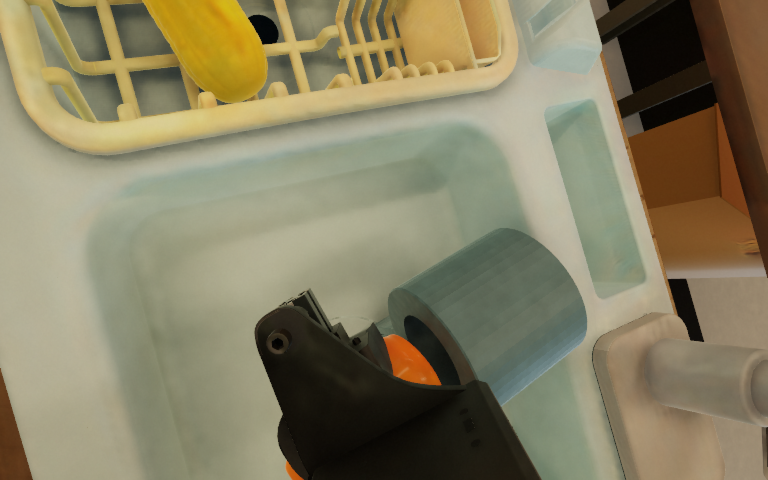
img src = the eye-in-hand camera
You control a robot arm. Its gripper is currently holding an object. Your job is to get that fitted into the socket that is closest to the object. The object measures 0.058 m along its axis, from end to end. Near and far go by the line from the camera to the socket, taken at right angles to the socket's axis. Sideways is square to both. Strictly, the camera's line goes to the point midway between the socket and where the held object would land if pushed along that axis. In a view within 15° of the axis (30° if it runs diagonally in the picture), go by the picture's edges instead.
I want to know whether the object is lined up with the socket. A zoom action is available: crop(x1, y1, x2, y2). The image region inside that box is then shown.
crop(180, 210, 450, 480)
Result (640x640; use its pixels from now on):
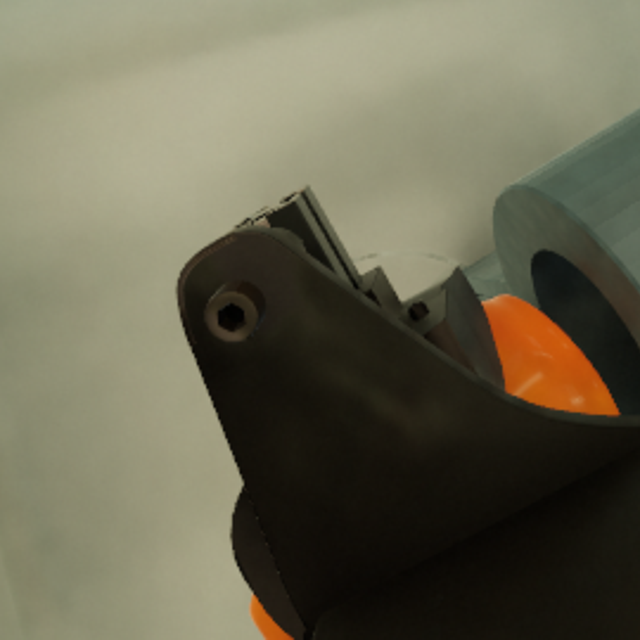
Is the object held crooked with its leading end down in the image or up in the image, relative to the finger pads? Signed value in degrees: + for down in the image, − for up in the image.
-4
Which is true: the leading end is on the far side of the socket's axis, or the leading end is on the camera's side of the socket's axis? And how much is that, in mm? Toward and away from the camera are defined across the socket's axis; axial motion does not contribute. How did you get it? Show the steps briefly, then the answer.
Leading end at (561, 366), socket at (594, 345)
Gap along the axis ≈ 6.0 mm
Pushed straight in, it lands at (590, 346)
Its miss has a component of 3.8 px away from the camera
Scale that way ≈ 1.97 px/mm
Offset = 3.8 / 1.97 = 1.9 mm
Final answer: Far side, 1.9 mm
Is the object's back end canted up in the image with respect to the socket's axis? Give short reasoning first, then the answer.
Leading end at (561, 366)
50 mm back along its center line: (309, 591)
If it were straight, that would be at (285, 554)
The difference has a component of 44.6 px down in the image
At about 7.31 px/mm, that's 44.6 / 7.31 = 6.1 mm
Its back end leans asin(6.1 / 50) = 7° that way, so its leading end points up in the image
Final answer: No
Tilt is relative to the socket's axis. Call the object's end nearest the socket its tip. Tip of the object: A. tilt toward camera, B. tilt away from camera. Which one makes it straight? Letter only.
A
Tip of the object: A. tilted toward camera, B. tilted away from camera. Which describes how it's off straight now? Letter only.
B
